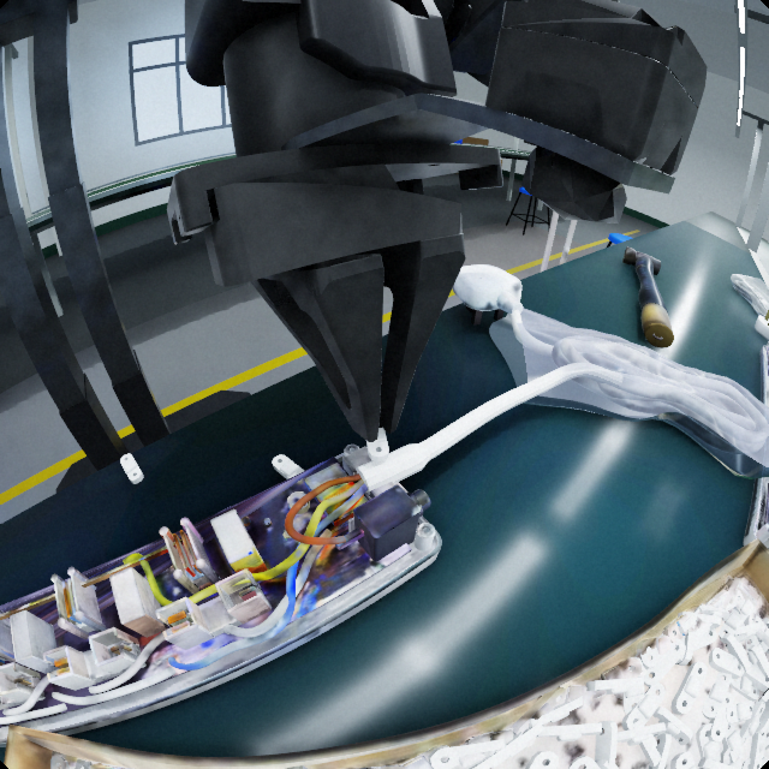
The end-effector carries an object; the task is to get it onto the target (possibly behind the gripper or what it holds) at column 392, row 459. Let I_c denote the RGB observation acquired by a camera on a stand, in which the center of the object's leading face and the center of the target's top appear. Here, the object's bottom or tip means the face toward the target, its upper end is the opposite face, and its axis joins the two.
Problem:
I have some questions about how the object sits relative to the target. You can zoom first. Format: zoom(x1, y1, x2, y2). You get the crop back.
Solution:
zoom(300, 370, 480, 550)
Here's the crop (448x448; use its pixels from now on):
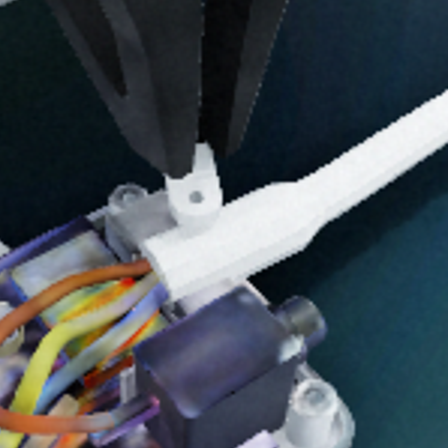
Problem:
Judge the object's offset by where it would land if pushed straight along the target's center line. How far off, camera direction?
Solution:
8 mm too far from the camera.
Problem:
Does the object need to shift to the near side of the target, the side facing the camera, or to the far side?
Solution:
near
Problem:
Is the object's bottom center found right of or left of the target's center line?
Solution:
left
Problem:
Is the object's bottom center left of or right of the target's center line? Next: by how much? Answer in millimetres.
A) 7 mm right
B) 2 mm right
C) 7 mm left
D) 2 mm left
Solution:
C
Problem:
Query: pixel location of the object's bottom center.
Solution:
[189, 175]
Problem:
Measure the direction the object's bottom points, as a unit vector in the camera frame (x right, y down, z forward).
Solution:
[-0.04, 0.75, 0.66]
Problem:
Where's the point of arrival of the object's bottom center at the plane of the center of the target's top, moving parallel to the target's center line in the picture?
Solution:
[189, 182]
